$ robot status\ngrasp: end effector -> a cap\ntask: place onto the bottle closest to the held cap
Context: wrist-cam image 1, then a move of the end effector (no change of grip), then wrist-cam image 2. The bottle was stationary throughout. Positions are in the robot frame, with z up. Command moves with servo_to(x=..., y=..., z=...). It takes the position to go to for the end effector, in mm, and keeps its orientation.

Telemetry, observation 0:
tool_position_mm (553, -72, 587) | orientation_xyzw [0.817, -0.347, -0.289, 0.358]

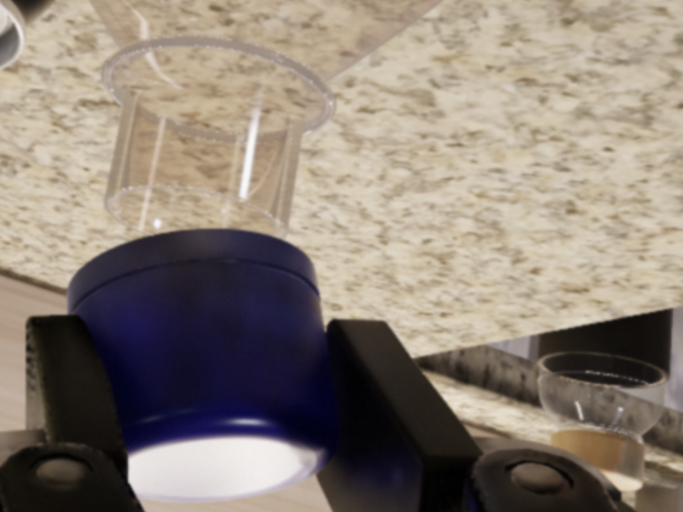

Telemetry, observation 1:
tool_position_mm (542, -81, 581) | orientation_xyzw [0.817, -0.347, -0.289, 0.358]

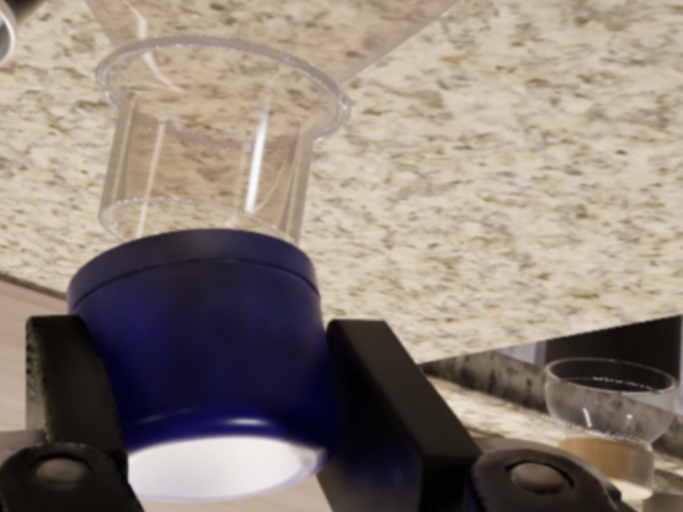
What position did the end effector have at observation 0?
(553, -72, 587)
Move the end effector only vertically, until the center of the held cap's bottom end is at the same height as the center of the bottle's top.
servo_to(x=542, y=-81, z=574)
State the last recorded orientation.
[0.817, -0.347, -0.289, 0.358]
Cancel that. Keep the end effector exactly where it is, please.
servo_to(x=542, y=-81, z=581)
